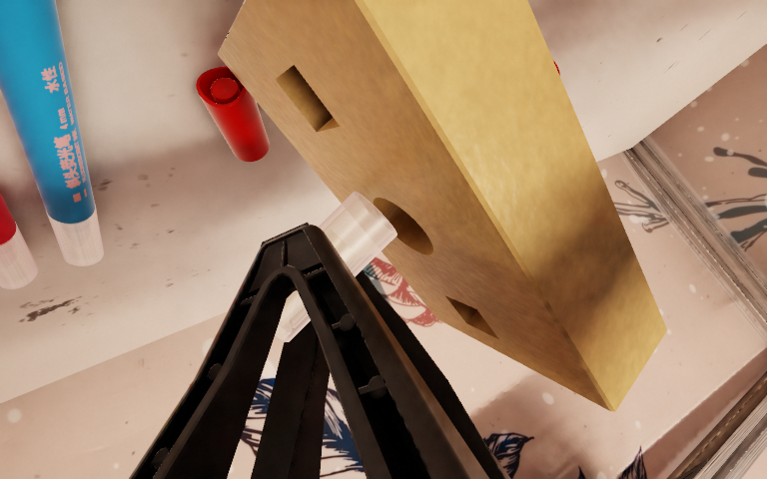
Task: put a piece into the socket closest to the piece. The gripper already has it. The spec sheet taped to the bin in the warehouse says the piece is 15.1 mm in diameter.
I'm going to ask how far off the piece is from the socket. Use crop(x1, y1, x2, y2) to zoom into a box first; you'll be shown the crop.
crop(250, 130, 470, 350)
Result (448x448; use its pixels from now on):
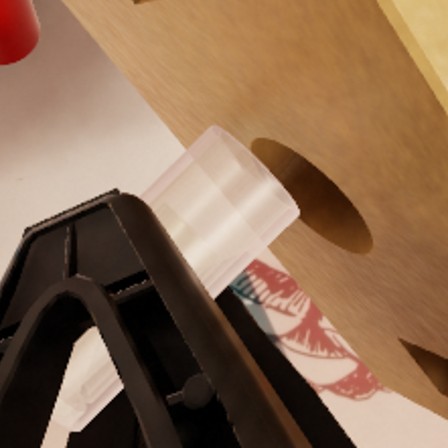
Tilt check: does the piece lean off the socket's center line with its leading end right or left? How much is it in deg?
Right, 1°
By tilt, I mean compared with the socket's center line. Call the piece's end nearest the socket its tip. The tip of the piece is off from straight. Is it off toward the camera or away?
toward
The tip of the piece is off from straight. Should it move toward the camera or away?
away
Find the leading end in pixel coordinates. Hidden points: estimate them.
(256, 169)
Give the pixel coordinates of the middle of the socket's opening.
(309, 197)
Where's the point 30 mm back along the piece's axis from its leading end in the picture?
(75, 347)
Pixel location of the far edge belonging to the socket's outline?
(292, 212)
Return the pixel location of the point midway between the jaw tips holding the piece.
(127, 262)
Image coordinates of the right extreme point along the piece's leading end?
(300, 214)
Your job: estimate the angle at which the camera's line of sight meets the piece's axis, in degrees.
82°
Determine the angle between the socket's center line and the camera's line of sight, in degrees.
72°
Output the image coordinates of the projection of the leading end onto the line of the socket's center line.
(300, 207)
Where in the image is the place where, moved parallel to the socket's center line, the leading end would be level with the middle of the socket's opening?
(265, 160)
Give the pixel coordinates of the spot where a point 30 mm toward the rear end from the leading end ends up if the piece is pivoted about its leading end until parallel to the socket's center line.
(76, 353)
